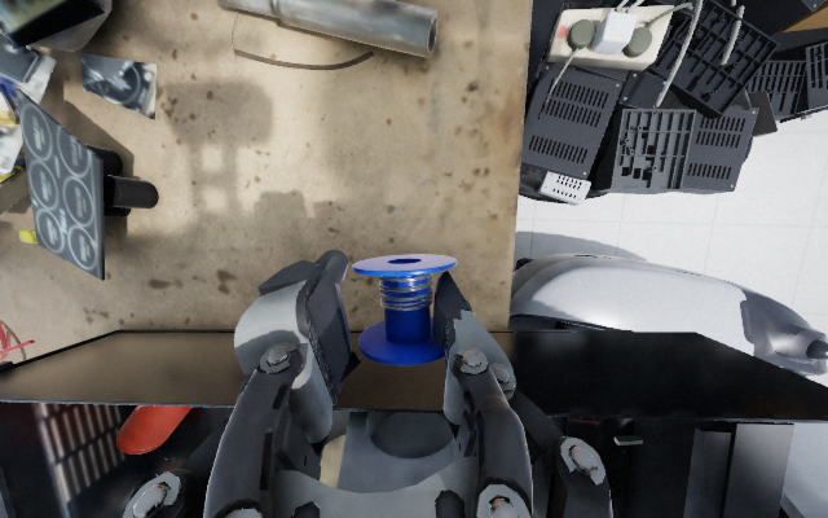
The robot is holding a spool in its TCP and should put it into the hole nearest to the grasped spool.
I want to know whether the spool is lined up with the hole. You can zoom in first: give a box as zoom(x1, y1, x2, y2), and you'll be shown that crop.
zoom(200, 78, 640, 518)
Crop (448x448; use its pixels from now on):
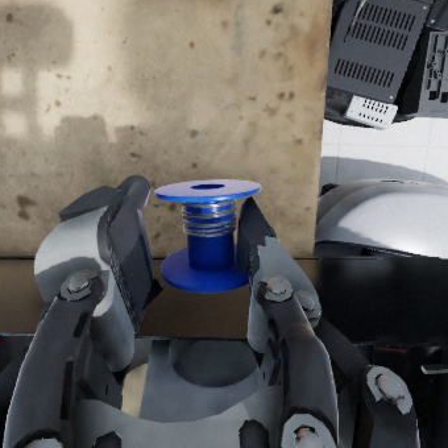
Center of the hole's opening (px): (215, 343)
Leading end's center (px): (212, 264)
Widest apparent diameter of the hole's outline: 95 px
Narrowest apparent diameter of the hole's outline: 73 px
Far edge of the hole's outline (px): (214, 313)
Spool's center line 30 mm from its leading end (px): (208, 203)
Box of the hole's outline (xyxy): [168, 313, 262, 387]
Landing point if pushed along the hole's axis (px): (216, 357)
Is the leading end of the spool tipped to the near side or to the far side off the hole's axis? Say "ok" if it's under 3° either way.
ok
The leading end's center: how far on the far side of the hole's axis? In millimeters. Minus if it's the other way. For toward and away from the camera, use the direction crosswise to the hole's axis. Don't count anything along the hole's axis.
-9.1
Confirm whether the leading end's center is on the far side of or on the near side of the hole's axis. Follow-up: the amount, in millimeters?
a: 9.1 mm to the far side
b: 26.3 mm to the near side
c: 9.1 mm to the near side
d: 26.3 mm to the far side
c
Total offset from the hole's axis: 9.1 mm
